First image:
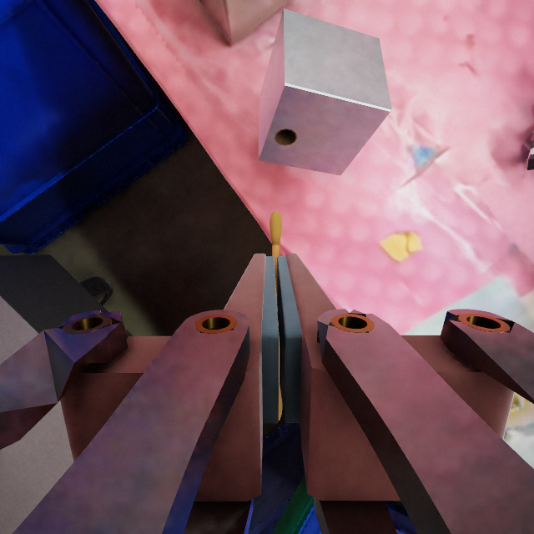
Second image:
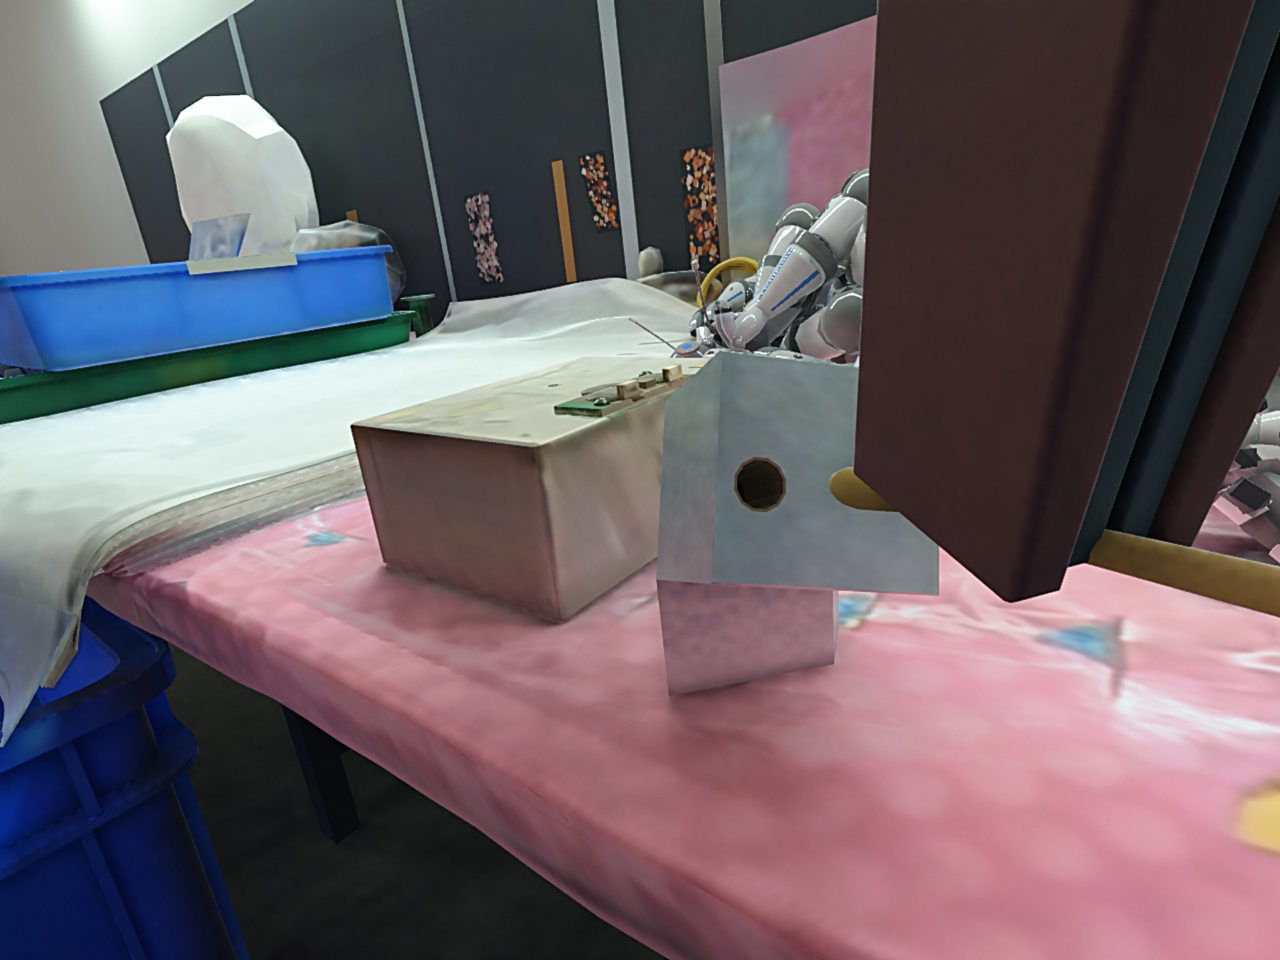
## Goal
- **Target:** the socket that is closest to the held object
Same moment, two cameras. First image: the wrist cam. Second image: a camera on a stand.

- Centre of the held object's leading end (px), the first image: [275, 211]
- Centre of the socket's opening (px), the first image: [285, 137]
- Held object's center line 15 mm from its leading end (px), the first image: [275, 249]
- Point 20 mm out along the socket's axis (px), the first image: [286, 177]
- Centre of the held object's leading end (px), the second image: [836, 482]
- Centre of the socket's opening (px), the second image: [760, 484]
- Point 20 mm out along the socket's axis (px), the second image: [812, 468]
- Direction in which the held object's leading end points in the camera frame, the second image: [-0.25, -0.12, 0.96]
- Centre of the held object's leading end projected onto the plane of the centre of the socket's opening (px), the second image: [741, 505]
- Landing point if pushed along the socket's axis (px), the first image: [275, 142]
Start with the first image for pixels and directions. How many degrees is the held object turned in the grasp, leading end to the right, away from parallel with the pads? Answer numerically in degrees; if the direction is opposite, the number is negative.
0
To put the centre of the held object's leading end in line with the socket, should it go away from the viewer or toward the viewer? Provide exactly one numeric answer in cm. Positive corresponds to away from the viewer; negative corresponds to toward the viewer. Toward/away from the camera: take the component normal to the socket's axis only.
-0.3
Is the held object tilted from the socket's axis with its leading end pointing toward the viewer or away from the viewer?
Toward
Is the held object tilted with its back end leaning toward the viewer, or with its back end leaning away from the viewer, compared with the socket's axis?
Away
